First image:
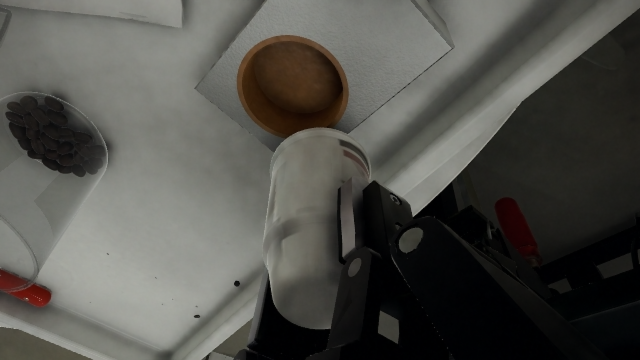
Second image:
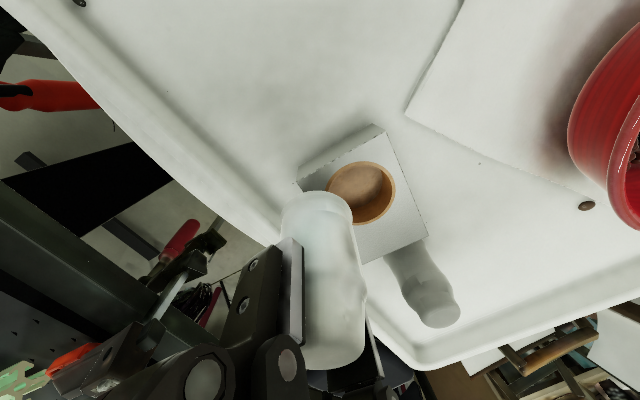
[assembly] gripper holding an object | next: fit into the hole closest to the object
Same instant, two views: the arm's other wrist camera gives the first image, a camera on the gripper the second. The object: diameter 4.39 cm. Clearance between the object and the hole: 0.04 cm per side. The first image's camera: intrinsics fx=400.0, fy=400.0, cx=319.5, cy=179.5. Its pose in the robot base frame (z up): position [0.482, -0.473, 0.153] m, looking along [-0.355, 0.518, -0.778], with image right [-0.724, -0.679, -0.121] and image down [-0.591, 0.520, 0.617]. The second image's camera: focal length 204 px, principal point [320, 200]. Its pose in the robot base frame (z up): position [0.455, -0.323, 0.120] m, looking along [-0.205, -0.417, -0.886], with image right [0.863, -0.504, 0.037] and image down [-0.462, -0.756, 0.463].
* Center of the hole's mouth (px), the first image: [292, 92]
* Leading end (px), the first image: [320, 170]
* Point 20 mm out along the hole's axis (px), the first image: [283, 114]
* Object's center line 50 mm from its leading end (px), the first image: [320, 254]
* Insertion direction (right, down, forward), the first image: [0.12, -0.62, 0.78]
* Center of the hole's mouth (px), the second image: [359, 195]
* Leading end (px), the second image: [316, 219]
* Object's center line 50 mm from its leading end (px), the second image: [320, 297]
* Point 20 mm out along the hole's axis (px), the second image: [366, 210]
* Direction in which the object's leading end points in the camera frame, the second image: [-0.05, -0.57, 0.82]
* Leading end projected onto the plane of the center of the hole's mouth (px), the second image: [315, 204]
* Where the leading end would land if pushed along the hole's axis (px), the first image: [325, 146]

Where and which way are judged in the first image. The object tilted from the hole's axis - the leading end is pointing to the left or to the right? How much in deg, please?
Left, 6 deg

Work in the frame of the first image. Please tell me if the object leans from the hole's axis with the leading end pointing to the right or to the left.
Left

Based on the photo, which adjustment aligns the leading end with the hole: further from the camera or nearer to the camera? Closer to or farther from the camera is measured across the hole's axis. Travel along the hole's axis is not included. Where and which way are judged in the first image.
Nearer

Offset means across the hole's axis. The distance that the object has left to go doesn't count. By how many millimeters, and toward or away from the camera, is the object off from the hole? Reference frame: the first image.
22.8 mm away from the camera.

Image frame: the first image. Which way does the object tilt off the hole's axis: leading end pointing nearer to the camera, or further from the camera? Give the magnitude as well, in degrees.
Further, 5 deg

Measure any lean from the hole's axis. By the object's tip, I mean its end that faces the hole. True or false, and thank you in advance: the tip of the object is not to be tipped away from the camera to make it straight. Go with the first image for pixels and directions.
True
